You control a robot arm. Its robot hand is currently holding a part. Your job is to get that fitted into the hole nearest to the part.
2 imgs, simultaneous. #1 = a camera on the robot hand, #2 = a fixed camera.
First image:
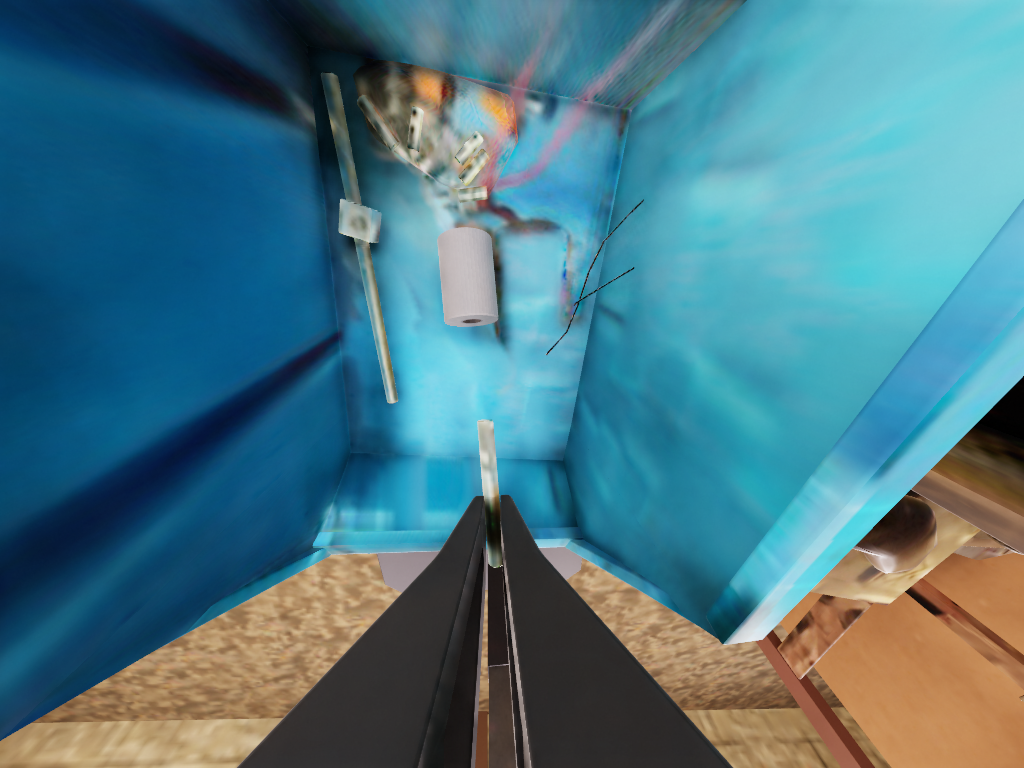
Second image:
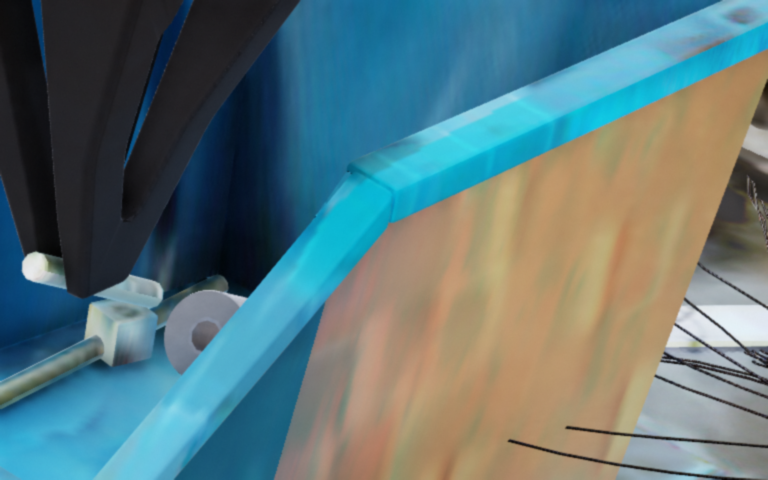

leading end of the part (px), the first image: (485, 419)
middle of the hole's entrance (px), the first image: (471, 321)
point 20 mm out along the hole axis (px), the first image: (476, 378)
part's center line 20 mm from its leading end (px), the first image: (490, 481)
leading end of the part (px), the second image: (151, 294)
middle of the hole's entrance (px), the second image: (206, 336)
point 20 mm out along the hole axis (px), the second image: (162, 328)
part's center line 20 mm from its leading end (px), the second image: (103, 283)
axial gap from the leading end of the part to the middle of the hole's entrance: 0.0337 m
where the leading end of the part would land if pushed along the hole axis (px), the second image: (225, 310)
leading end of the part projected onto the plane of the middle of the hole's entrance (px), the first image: (476, 316)
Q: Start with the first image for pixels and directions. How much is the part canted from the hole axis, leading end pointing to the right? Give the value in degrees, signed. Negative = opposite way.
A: 0
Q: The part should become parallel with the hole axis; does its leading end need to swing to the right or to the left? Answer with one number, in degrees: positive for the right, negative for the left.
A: 0
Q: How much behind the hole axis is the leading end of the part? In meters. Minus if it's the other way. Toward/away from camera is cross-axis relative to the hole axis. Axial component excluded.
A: -0.0062
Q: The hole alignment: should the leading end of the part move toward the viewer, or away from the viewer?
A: away
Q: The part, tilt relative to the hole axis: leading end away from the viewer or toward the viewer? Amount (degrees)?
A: 0°
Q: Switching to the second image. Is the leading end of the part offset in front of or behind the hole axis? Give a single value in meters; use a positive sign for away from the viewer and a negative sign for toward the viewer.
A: -0.0029
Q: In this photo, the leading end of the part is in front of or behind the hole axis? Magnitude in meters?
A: 0.0029 m in front
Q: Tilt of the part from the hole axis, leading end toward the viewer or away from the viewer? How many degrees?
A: 0°
